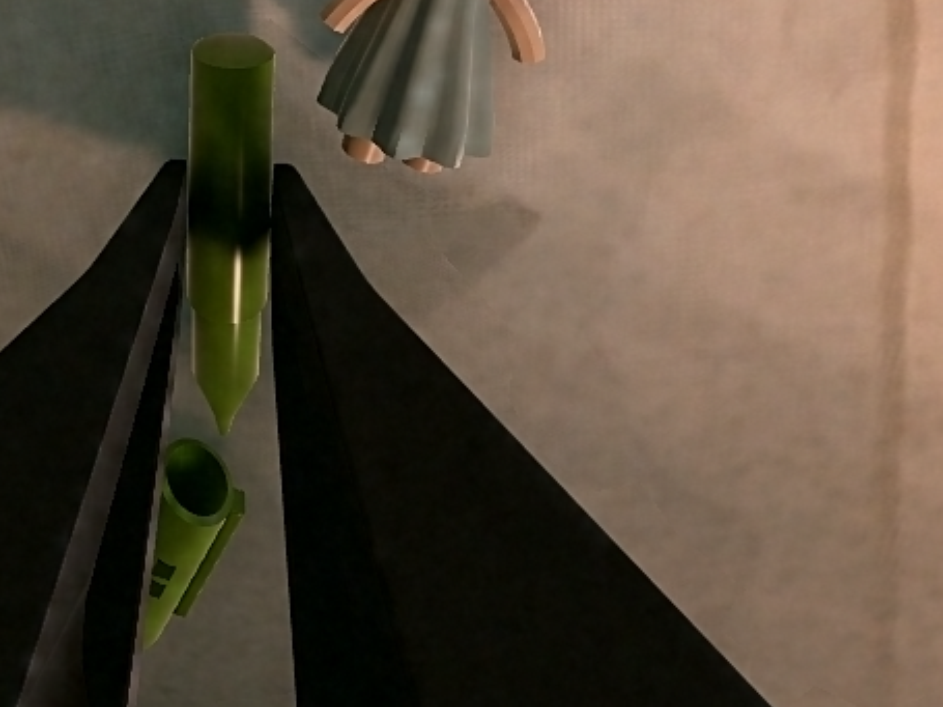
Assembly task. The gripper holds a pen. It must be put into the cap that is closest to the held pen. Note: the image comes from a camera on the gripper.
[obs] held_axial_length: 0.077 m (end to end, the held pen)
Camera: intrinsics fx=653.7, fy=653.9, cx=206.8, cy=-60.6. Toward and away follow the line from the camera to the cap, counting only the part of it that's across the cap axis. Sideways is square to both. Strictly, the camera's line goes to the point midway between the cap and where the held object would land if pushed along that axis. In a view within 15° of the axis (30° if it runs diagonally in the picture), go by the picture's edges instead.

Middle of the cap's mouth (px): (197, 478)
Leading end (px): (223, 432)
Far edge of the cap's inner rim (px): (211, 453)
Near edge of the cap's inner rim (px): (182, 506)
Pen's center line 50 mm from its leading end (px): (229, 195)
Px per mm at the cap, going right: 5.8
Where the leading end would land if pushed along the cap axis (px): (198, 479)
